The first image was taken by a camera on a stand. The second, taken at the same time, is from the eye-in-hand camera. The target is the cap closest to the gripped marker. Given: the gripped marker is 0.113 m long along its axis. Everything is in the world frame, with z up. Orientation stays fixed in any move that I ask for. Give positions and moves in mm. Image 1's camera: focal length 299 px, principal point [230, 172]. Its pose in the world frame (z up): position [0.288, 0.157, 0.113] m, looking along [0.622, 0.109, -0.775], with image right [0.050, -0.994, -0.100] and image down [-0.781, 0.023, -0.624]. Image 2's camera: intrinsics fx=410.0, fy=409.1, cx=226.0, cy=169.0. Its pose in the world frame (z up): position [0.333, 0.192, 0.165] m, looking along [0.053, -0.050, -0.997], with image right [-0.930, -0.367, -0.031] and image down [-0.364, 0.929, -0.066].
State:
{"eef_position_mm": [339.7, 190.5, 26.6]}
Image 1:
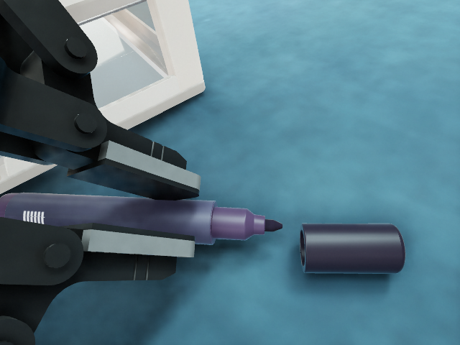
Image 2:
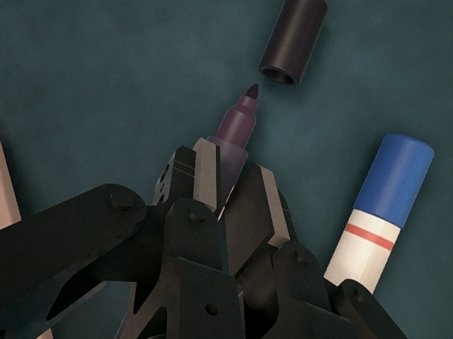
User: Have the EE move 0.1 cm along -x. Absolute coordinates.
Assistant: [338.7, 190.5, 26.6]
